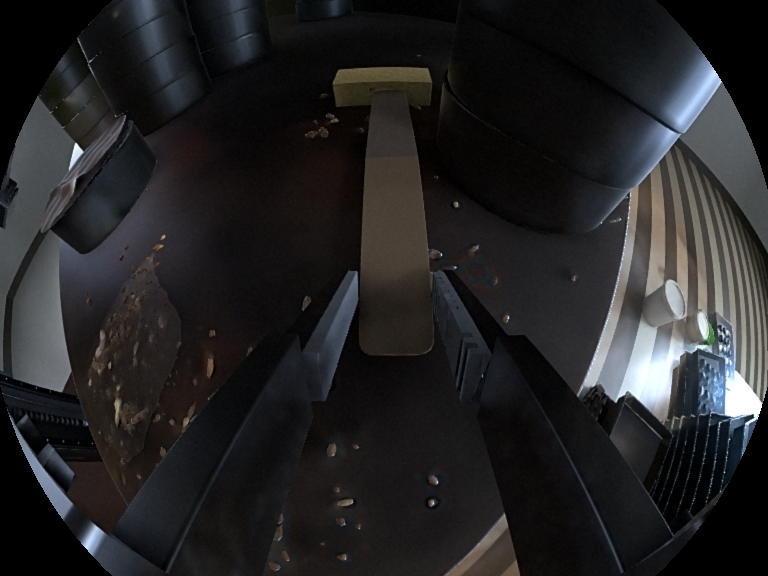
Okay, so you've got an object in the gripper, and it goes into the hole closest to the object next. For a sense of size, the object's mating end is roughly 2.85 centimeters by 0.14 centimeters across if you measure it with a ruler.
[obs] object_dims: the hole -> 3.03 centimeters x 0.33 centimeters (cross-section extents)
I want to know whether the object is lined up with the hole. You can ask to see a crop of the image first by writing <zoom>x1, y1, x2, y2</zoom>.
<zoom>330, 80, 430, 180</zoom>
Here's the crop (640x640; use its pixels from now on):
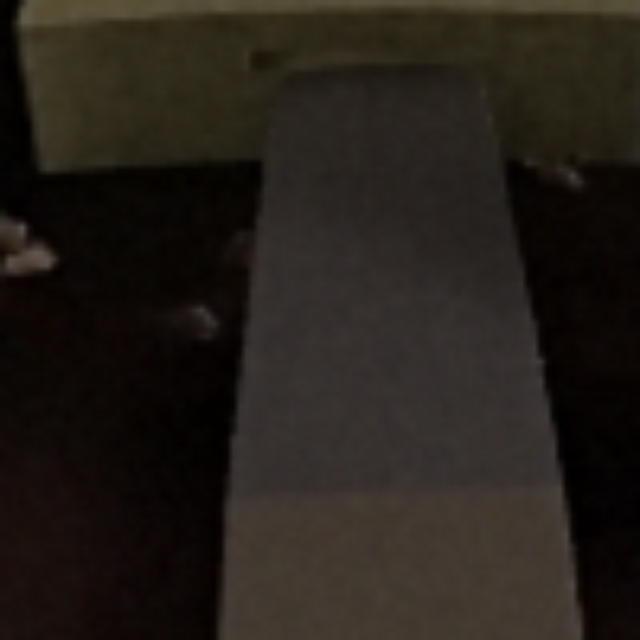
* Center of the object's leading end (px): (378,67)
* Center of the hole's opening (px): (355,57)
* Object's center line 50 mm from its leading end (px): (383,204)
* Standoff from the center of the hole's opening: 2.4 mm
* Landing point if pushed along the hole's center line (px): (378,60)
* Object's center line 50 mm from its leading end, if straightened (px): (376,235)
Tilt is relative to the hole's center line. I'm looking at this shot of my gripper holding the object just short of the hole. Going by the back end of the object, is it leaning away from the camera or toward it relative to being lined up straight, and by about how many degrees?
Toward the camera, 5°
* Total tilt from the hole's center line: 5°
